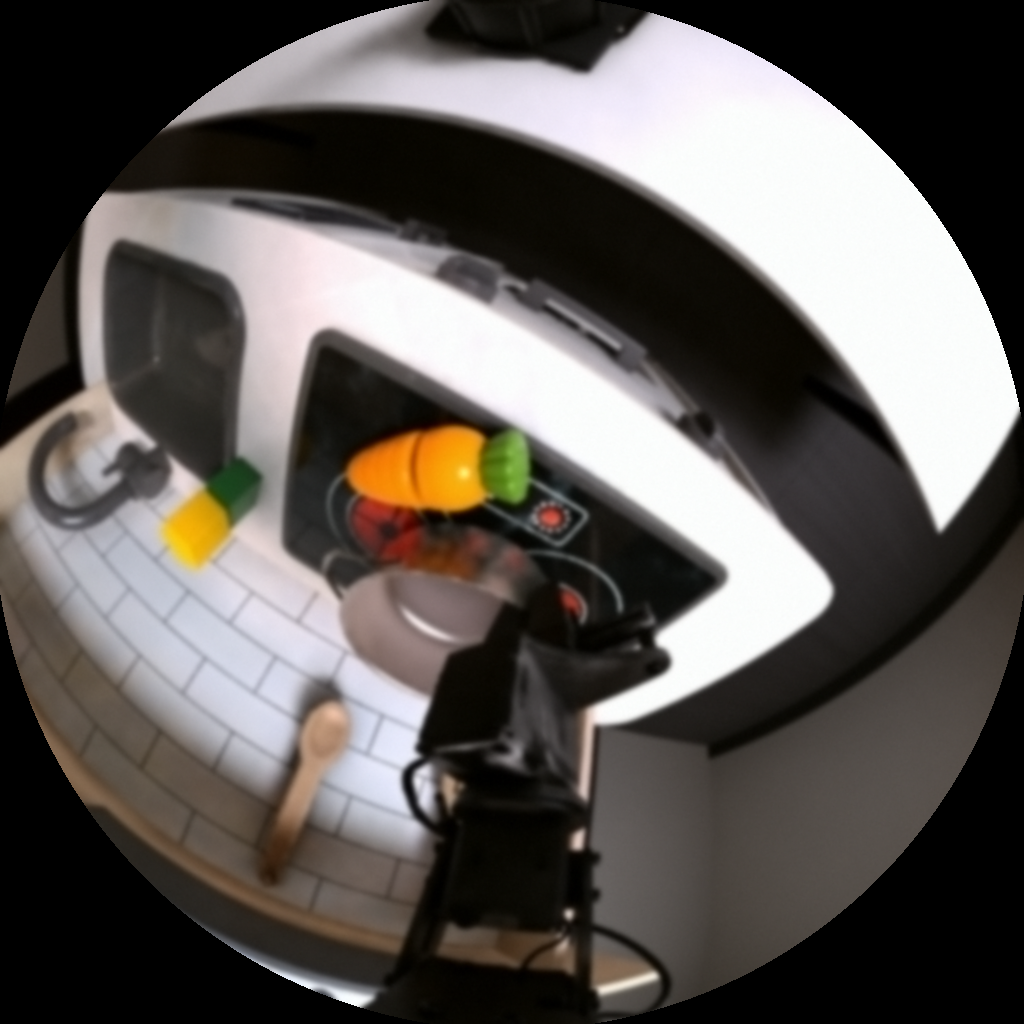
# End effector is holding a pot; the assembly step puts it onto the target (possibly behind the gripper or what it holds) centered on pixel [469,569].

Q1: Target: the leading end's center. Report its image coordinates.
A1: [464, 590]

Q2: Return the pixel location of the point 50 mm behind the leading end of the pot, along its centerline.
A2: [444, 653]

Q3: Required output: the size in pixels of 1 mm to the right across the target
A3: 1.6

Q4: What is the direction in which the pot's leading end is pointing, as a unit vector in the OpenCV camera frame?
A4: [0.13, -0.52, 0.84]

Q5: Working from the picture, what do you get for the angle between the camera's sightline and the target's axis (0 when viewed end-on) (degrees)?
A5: 48 deg

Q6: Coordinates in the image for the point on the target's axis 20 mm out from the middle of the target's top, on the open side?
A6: [460, 593]

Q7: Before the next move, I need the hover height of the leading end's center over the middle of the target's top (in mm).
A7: 10 mm

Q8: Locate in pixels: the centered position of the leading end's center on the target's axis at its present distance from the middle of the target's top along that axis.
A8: [465, 581]

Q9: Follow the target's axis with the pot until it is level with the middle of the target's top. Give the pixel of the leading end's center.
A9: [468, 578]

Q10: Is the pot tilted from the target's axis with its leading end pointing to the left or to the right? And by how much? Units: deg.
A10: left, 1 deg

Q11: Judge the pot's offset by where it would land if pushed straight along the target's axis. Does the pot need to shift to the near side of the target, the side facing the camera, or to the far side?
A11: near

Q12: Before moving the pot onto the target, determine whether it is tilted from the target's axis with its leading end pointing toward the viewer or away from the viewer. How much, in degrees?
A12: away, 5 deg

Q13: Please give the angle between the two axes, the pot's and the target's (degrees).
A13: 5 deg
